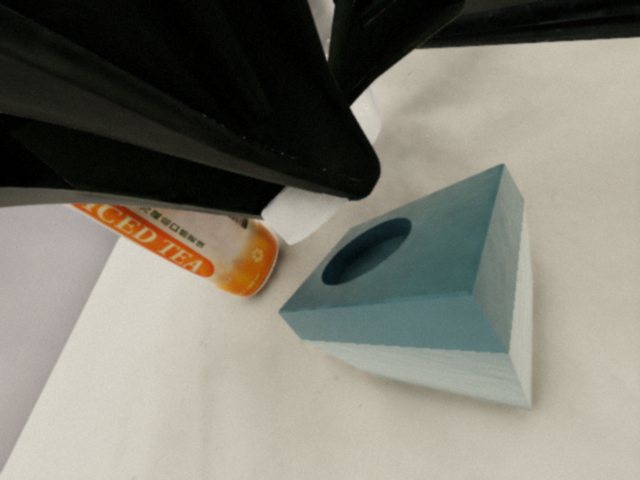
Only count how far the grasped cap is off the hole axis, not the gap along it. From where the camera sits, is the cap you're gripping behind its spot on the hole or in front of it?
In front
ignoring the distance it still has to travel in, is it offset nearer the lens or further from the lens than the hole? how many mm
nearer the lens, 2.3 mm
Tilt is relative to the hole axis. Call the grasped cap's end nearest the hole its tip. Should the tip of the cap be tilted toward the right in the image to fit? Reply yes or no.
no
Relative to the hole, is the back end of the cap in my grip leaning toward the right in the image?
No
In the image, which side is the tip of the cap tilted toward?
Right
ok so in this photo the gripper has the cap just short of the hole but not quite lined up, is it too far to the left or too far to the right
too far to the left
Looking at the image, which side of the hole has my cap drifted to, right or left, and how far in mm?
Left, 3.1 mm
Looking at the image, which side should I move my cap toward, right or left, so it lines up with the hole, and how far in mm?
Right, 3.1 mm
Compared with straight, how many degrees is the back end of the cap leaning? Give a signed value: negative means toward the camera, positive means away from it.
-5°
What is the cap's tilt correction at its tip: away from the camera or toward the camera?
The tip needs 5° toward the camera.
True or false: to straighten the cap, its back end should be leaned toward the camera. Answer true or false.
false
